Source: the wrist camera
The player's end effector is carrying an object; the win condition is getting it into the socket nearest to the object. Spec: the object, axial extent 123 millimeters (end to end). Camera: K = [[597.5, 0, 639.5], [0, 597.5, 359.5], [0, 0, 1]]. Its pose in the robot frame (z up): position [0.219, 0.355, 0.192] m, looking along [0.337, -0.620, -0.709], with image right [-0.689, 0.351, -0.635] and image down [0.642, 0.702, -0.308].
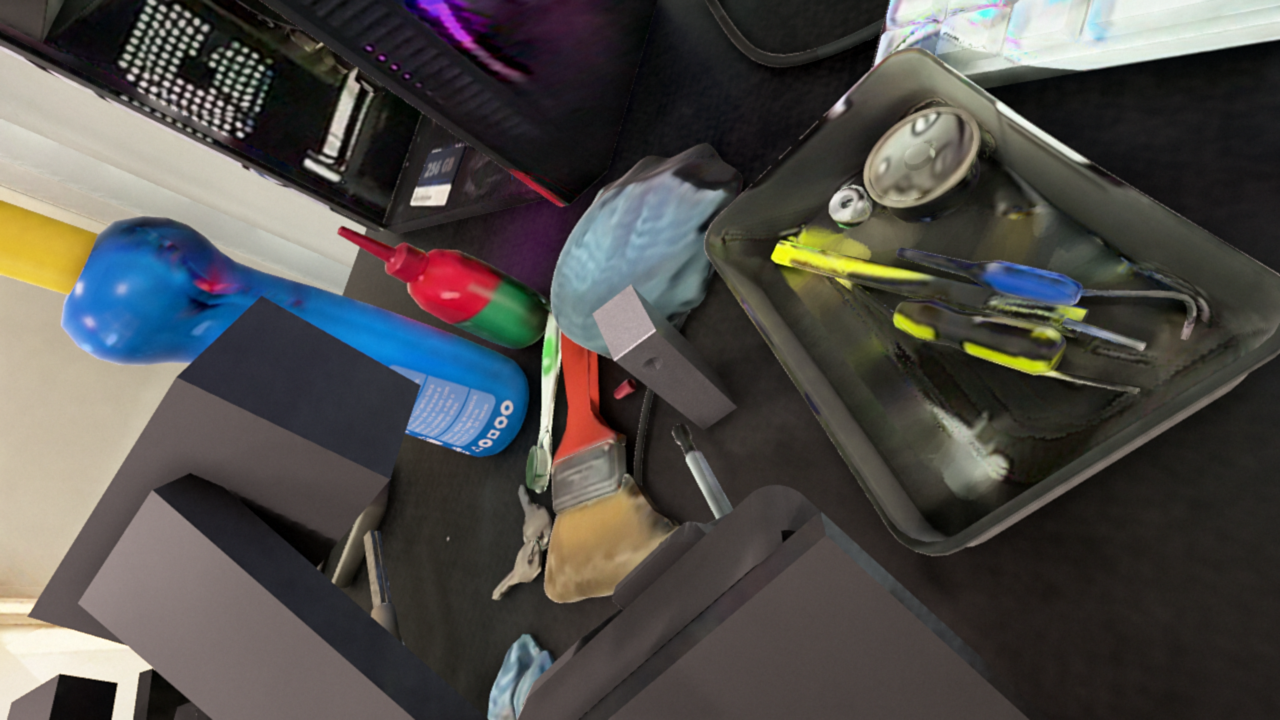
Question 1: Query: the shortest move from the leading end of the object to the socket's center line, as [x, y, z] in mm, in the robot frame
[-5.5, 0.0, 7.6]

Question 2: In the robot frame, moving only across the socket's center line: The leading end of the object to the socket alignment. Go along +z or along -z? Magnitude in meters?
0.0076 m +z

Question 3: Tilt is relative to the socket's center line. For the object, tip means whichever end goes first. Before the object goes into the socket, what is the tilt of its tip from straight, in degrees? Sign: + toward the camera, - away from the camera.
-11°

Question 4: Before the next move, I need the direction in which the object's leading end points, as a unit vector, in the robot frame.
[0.10, -0.98, -0.16]

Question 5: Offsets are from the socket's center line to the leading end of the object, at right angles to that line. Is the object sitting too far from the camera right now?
Yes

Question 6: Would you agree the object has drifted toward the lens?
No

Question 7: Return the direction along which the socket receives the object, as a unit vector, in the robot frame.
[0.00, -1.00, 0.00]

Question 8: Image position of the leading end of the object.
(679, 428)

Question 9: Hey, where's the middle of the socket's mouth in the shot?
(652, 364)

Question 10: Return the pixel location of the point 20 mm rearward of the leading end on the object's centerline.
(700, 467)

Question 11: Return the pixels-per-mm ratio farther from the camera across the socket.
1.6

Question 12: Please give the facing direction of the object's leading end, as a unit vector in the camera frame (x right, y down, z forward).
[-0.31, -0.58, 0.75]

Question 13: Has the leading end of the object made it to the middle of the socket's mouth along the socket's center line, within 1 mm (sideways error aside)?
No

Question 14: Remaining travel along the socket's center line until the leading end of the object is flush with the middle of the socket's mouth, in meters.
0.0250 m

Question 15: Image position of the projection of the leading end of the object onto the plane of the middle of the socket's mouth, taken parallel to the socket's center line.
(654, 379)

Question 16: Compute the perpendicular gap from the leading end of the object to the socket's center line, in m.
0.0094
